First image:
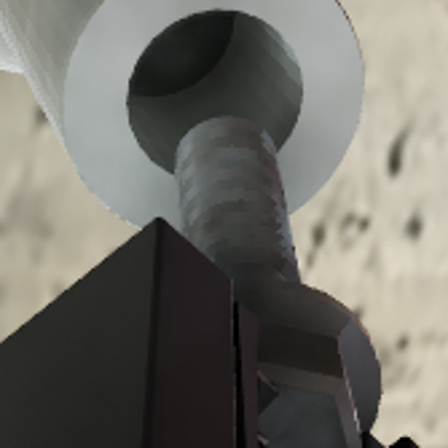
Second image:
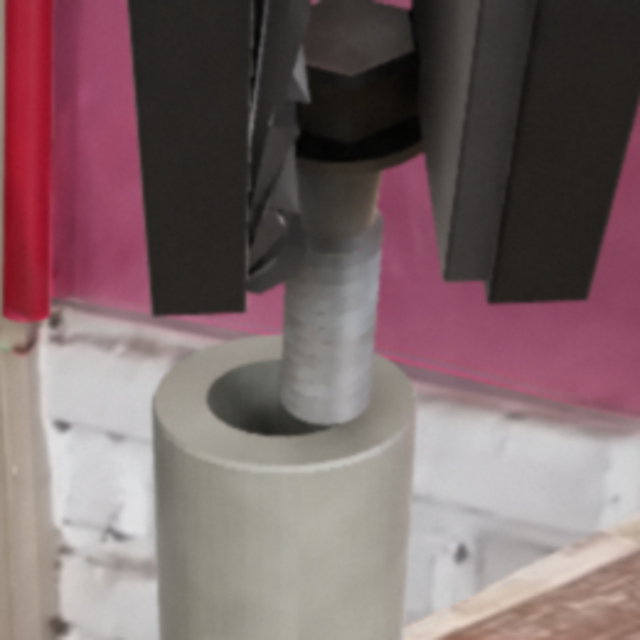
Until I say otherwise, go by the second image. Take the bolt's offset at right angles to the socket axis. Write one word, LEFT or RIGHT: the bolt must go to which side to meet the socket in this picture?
LEFT
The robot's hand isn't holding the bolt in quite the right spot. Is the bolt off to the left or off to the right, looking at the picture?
It's off to the right.
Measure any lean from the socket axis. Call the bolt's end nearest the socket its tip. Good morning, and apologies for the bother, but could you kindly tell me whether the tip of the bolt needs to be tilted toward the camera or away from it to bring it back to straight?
Toward
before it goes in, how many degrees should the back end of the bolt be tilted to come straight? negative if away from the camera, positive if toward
-13°
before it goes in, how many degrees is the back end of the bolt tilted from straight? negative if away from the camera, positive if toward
+13°
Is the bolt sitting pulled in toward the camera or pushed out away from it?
Pulled in toward the camera, 3 mm.
